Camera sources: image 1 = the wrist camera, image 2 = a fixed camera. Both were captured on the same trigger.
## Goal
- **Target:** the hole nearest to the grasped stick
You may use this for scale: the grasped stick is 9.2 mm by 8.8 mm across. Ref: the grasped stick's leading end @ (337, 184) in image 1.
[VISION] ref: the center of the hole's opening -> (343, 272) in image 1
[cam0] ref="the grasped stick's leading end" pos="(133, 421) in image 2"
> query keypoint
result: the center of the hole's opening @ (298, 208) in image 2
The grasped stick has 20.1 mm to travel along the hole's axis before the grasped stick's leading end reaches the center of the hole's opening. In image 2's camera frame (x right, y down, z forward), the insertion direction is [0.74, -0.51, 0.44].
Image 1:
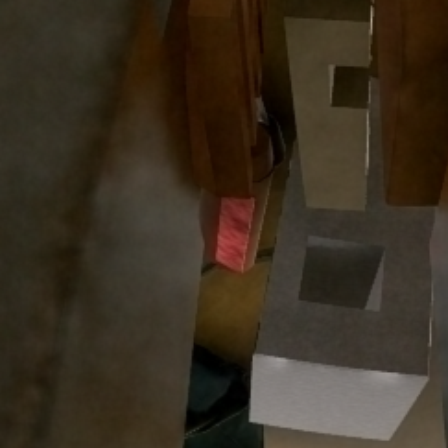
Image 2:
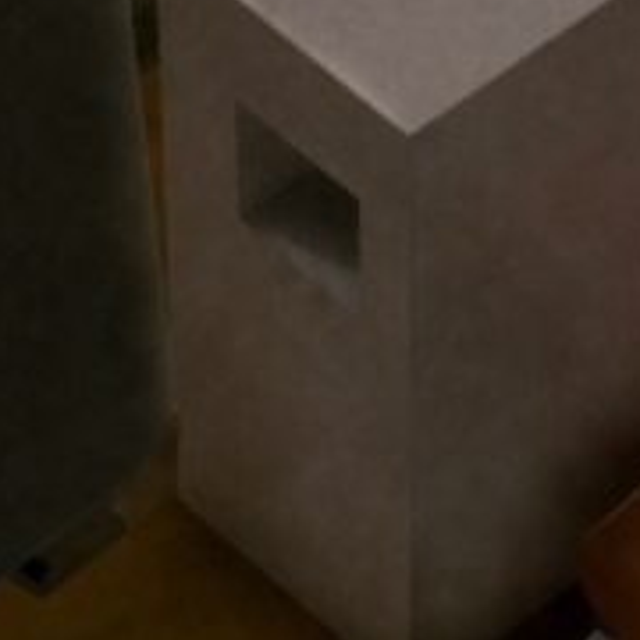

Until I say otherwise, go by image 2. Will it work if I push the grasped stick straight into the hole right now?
No. Swing the grasped stick's tail end 11° away from the viewer, pivoting on its leading end. Twist it 2° clockwise, as seen from its tail end. Move the grasped stick 6.2 mm toward the top of the picture and 2.7 mm toward the viewer. Then push it straight in.
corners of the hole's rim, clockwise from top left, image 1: (308, 235), (385, 246), (379, 311), (298, 299)
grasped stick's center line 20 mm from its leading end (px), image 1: (335, 125)
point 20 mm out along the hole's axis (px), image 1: (357, 217)
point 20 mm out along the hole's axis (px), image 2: (99, 344)
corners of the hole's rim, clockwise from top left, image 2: (235, 98), (359, 199), (360, 318), (238, 217)
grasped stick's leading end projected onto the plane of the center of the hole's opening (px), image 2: (331, 285)
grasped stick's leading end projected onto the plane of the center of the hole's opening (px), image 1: (325, 243)
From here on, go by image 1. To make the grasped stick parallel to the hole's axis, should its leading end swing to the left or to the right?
left
